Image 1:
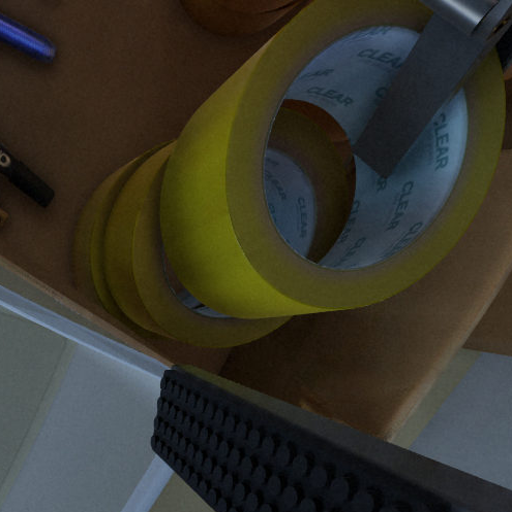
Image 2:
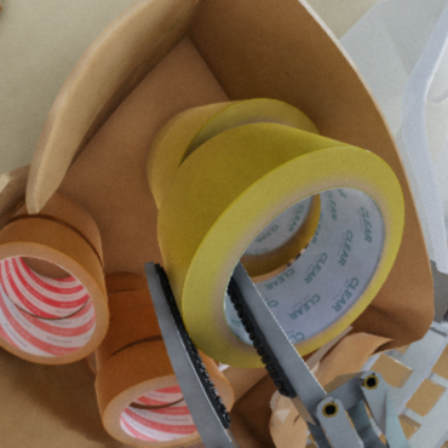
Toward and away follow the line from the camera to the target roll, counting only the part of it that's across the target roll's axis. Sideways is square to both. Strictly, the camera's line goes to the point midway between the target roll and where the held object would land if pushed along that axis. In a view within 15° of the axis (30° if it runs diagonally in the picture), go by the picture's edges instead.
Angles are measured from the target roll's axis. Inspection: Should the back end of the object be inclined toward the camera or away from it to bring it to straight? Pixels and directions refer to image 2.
The back end should be inclined 2° away from the camera.

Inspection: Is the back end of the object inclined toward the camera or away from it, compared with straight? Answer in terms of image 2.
The back end is inclined 2° toward the camera.

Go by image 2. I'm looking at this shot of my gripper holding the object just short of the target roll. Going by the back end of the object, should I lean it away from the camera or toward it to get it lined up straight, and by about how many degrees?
Away from the camera, 2°

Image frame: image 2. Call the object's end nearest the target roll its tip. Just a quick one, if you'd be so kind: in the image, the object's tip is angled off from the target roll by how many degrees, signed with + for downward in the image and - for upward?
-9°

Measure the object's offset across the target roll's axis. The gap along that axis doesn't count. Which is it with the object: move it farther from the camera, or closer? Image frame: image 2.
Move it farther from the camera, 4.2 mm.

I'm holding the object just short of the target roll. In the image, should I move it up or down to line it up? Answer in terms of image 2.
up

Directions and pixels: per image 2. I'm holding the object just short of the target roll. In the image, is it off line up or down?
down

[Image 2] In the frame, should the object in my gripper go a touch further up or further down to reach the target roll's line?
up
